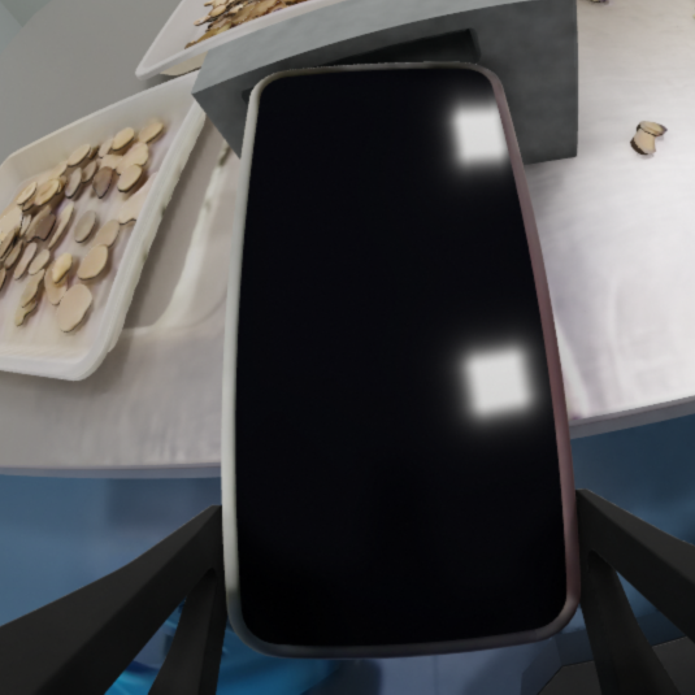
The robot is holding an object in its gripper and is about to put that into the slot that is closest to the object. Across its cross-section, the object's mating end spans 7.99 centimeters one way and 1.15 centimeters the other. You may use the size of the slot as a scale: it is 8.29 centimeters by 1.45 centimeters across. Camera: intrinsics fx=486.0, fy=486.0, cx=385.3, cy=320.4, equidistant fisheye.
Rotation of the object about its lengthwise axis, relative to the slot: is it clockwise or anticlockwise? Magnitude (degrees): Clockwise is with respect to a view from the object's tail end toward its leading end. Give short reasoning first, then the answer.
Across its leading end, its midline runs from (273, 81) to (478, 71)
Matched to the slot, that would run from (281, 98) to (478, 52)
So it's rolled about 15° clockwise
Answer: 15° clockwise
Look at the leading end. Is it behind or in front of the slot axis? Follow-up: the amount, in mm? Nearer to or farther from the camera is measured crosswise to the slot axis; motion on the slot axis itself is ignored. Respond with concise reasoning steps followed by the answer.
Leading end at (375, 73), slot at (357, 72)
Gap along the axis ≈ 3.1 mm
Pushed straight in, it lands at (375, 68)
Its miss has a component of 4.3 px toward the viewer
Scale that way ≈ 2.39 px/mm
Offset = 4.3 / 2.39 = 1.8 mm
Answer: 1.8 mm in front
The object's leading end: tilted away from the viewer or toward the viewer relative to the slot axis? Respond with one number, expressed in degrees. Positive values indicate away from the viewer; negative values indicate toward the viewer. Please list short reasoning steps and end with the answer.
If it were straight, the object would be seen about 34° from end-on
It's seen about 42° from end-on
Its tail end leans 42 - 34 = 8° away from the viewer, so its leading end points toward the viewer
Answer: -8
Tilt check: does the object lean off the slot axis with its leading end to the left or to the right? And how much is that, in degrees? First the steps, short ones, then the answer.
Leading end at (375, 73)
50 mm back along its center line: (382, 196)
If it were straight, that would be at (380, 180)
The difference has a component of 2.6 px to the right
At about 3.77 px/mm, that's 2.6 / 3.77 = 0.7 mm
Its tail end leans asin(0.7 / 50) = 1° that way, so its leading end points to the left
Answer: 1° left
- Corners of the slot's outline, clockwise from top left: (238, 92), (475, 26), (482, 62), (256, 120)
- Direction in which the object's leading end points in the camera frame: [-0.05, -0.95, 0.32]
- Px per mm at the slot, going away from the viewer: 2.4
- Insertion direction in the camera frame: [-0.04, -0.89, 0.45]
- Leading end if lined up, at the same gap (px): (357, 77)
